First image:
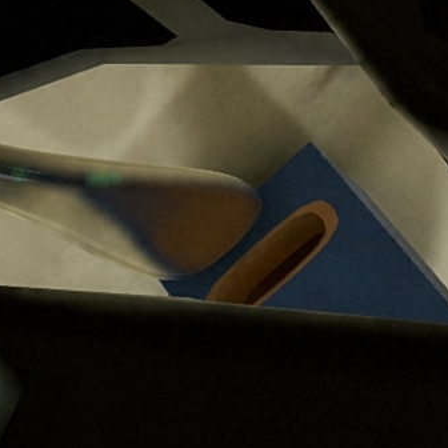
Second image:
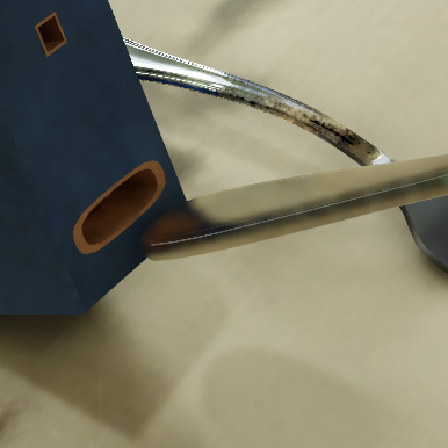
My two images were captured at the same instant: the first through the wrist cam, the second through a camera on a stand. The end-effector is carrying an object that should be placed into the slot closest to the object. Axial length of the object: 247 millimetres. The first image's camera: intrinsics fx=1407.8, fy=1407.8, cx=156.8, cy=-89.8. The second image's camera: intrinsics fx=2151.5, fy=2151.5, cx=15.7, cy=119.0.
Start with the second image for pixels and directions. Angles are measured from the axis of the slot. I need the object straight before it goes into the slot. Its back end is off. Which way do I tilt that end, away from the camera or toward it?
Toward the camera.
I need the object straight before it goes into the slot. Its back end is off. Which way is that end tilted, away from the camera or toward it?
Away from the camera.
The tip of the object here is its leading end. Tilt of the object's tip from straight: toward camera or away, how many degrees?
Toward, 2.9°
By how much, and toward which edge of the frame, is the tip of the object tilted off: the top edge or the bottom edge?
7.6° toward the bottom edge
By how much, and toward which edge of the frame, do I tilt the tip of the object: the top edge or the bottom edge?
7.6° toward the top edge
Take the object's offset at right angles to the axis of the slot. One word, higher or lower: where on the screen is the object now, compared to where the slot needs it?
lower
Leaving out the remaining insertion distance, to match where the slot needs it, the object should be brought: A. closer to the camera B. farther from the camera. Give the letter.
A
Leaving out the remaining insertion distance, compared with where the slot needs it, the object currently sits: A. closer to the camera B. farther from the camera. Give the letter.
B
